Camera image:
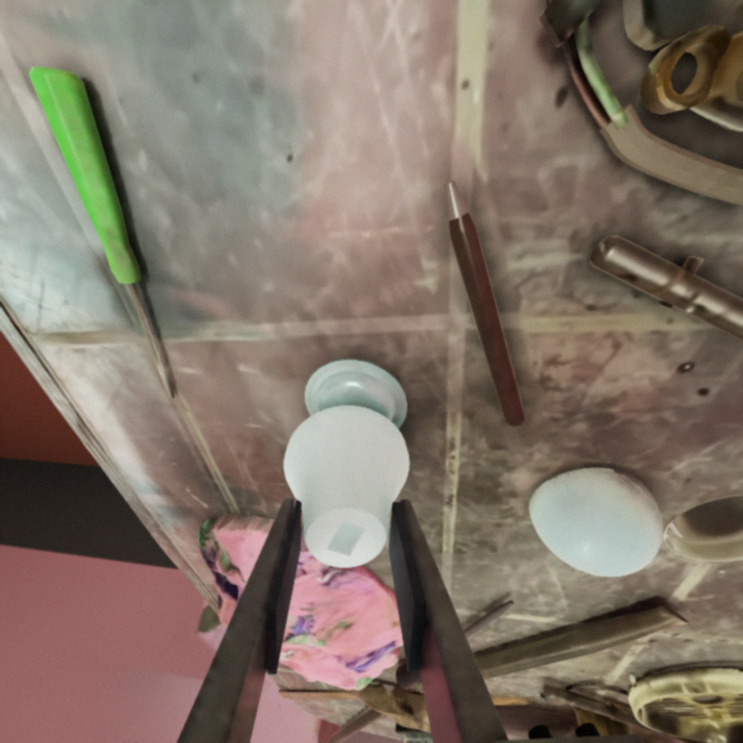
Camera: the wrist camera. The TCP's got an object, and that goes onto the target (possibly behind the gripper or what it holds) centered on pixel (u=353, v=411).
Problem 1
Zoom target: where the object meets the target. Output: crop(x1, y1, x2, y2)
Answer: crop(180, 350, 480, 650)
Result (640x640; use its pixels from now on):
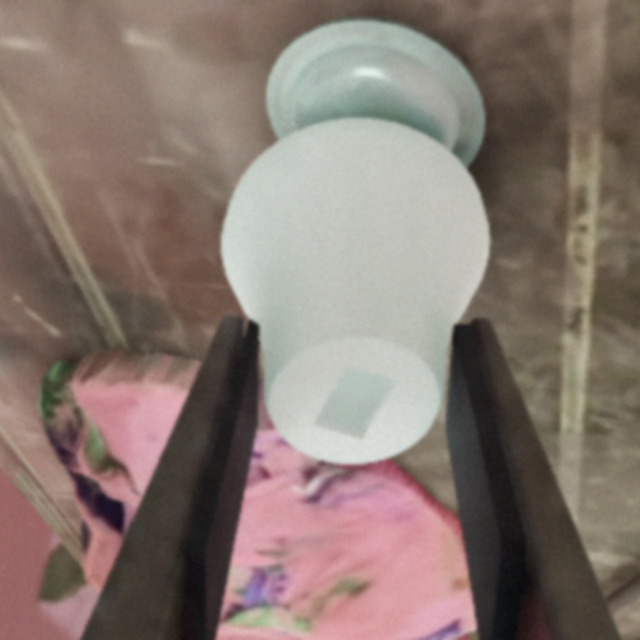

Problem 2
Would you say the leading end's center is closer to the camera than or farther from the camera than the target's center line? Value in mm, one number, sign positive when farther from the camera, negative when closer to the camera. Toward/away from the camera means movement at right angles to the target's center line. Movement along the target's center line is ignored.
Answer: +21.1

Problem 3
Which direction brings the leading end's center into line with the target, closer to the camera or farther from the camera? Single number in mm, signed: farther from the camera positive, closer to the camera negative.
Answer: -21.1

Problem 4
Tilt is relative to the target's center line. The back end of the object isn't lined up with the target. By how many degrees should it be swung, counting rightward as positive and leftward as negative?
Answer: -8°

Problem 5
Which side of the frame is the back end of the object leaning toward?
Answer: Right

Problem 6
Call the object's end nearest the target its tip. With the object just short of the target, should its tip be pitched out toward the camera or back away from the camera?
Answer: Out toward the camera

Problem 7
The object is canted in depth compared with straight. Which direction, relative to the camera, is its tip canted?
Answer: Away from the camera
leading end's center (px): (357, 228)
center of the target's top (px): (369, 131)
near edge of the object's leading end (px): (384, 117)
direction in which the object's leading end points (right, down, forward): [-0.06, -0.36, 0.93]
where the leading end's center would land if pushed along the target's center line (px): (365, 200)
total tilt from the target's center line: 16 degrees
